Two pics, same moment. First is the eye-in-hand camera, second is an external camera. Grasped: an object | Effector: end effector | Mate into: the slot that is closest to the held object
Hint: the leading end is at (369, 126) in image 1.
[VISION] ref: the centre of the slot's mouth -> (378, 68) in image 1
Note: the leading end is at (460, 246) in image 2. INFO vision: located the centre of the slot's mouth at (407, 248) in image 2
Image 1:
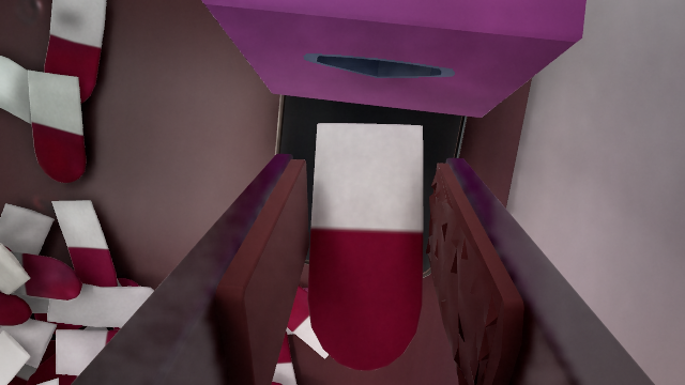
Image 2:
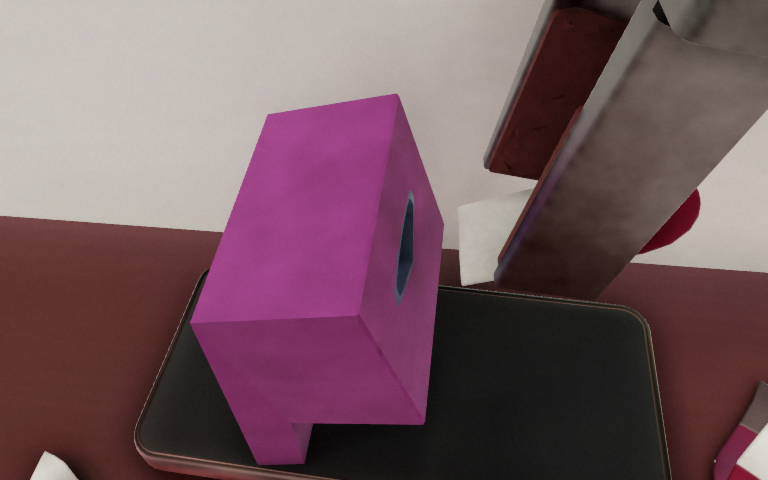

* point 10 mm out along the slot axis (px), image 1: (372, 111)
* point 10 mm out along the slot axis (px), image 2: (446, 245)
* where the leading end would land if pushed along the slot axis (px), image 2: (407, 250)
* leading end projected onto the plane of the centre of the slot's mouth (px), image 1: (376, 69)

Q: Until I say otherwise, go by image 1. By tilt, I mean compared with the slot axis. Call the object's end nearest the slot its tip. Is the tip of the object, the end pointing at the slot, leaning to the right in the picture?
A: No
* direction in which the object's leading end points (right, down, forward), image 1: [0.04, -0.99, 0.13]
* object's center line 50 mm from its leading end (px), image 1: (362, 352)
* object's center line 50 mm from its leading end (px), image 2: (682, 199)

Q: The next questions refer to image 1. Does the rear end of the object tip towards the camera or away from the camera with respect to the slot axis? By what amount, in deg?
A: towards, 5°

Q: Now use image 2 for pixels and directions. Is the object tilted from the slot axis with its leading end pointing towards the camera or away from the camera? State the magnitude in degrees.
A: 0°
